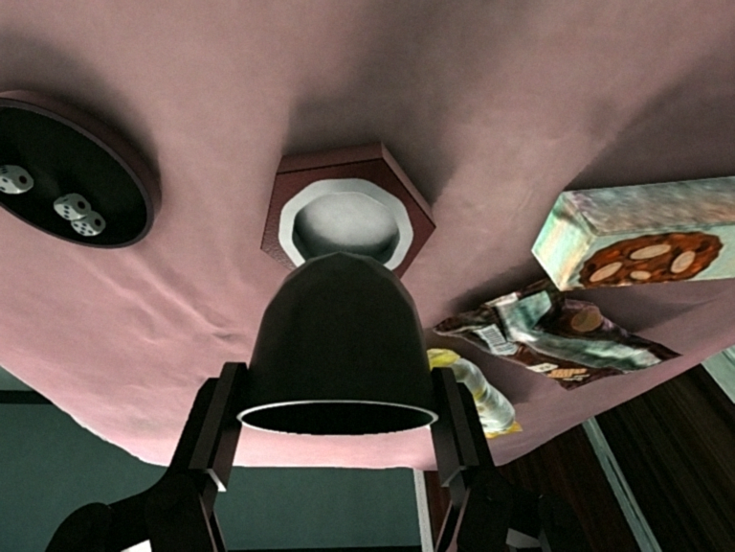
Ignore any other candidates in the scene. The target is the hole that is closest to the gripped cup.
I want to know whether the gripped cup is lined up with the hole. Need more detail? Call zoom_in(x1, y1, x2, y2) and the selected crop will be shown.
zoom_in(160, 130, 520, 490)
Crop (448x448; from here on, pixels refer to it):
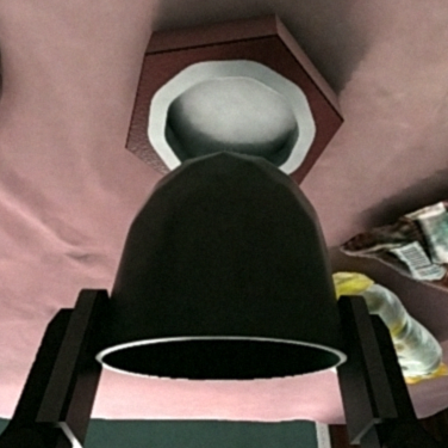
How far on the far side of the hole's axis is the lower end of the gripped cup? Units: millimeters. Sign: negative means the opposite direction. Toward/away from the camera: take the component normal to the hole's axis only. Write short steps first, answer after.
Leading end at (230, 184), hole at (232, 135)
Gap along the axis ≈ 30.6 mm
Pushed straight in, it lands at (231, 137)
Its miss has a component of 2.2 px away from the camera
Scale that way ≈ 1.65 px/mm
Offset = 2.2 / 1.65 = 1.3 mm
So: 1.3
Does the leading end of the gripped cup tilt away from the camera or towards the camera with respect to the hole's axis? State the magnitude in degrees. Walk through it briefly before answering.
If it were straight, the gripped cup would be seen about 46° from end-on
It's seen about 56° from end-on
Its tail end leans 56 - 46 = 10° away from the camera, so its leading end points towards the camera
So: towards, 10 degrees
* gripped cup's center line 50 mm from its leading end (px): (225, 305)
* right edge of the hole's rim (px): (298, 138)
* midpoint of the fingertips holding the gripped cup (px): (226, 300)
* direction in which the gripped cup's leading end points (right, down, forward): [-0.01, -0.83, 0.56]
